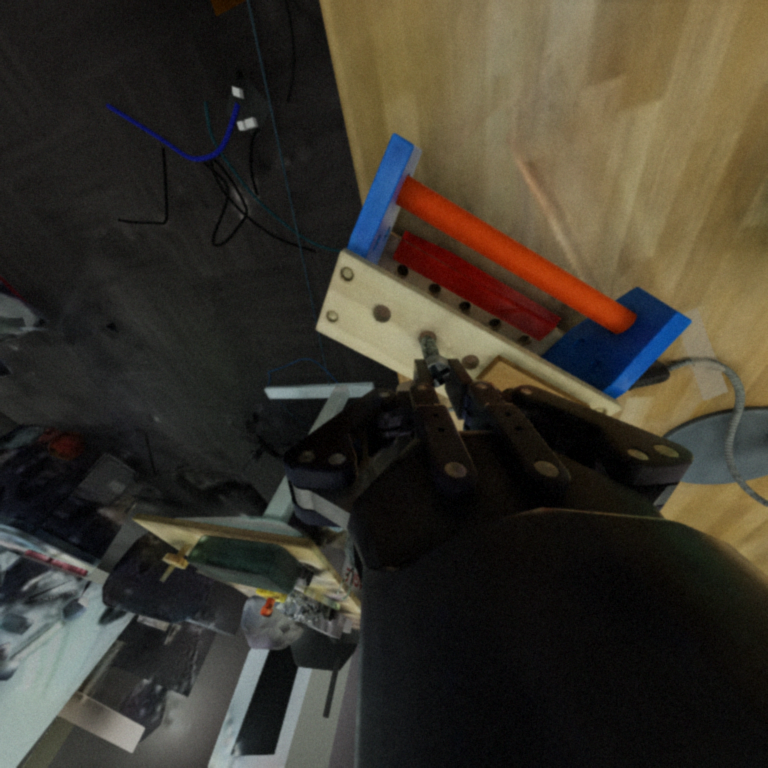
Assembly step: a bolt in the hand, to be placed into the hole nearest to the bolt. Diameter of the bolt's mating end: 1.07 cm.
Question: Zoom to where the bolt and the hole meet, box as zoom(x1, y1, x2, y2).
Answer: zoom(380, 290, 480, 390)
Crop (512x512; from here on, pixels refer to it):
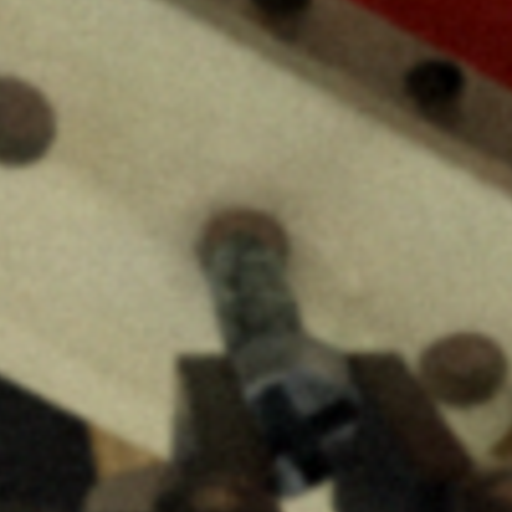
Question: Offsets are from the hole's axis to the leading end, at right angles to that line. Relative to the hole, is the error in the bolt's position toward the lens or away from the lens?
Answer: Toward the lens
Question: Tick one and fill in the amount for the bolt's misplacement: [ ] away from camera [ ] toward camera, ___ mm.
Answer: Toward camera, 2.2 mm
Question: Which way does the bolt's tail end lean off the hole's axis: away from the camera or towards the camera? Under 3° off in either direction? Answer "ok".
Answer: Towards
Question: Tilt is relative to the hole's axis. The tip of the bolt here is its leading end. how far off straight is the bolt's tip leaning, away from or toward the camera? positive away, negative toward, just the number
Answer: +5°
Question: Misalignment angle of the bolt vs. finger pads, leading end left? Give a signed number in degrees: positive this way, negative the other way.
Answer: 0
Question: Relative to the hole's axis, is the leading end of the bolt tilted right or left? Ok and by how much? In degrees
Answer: Left, 12°
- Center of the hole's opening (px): (243, 250)
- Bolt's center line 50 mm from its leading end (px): (292, 430)
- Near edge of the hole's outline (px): (250, 209)
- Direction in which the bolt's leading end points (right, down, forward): [0.00, -0.57, 0.82]
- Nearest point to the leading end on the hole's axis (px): (241, 265)
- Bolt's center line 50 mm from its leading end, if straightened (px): (202, 449)
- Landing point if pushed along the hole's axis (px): (240, 236)
